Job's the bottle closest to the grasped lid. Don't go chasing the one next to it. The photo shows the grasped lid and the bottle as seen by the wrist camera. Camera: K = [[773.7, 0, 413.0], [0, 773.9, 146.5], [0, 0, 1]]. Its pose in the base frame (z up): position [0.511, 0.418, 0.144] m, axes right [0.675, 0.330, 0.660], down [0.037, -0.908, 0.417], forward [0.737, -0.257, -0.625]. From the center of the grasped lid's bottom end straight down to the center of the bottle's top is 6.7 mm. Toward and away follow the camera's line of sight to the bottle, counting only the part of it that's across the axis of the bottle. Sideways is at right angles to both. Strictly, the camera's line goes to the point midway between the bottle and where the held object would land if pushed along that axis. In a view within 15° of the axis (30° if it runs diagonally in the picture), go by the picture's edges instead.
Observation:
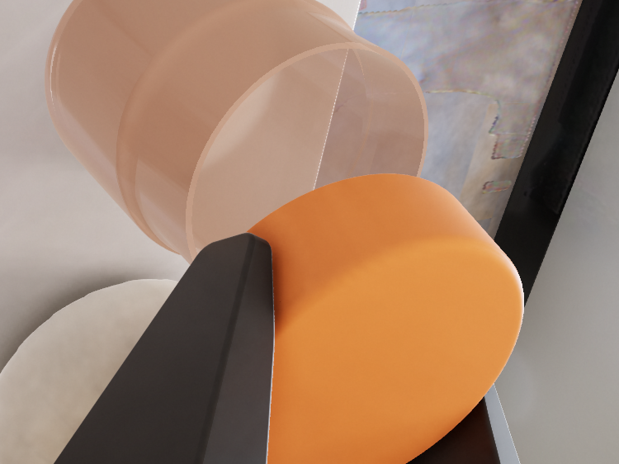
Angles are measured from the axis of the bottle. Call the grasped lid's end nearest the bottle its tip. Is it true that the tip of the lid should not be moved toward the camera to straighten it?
No

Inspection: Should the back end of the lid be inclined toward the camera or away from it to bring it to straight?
The back end should be inclined 4° away from the camera.

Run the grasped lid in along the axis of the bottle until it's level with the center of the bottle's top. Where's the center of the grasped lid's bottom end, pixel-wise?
(316, 286)

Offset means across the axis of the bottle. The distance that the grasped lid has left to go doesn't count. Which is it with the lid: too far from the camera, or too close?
Too far from the camera, 17 mm.

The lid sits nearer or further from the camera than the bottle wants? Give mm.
Further, 17 mm.

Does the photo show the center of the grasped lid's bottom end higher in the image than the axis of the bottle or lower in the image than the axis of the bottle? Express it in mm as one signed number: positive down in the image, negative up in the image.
14

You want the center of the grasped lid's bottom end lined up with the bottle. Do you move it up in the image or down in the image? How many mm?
Up, 14 mm

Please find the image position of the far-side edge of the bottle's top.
(383, 241)

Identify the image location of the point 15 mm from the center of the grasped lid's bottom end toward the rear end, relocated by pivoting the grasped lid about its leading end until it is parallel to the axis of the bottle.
(393, 357)

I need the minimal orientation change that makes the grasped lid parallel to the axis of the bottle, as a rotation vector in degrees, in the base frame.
[-8, 9, 0]

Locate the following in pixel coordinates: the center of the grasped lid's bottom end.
(338, 306)

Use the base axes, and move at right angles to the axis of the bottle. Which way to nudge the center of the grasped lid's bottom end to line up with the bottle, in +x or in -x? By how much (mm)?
-x, 7 mm

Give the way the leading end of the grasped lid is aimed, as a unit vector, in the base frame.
[0.16, 0.13, -0.98]

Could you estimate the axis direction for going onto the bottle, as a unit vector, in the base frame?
[0.00, 0.00, -1.00]

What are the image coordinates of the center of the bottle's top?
(320, 181)

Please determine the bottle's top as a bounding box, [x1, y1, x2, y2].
[185, 41, 429, 305]

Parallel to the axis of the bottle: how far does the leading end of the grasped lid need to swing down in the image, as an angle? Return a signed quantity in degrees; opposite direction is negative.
11

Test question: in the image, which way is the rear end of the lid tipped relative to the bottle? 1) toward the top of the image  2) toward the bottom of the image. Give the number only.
2

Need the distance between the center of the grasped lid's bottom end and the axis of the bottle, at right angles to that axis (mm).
22 mm
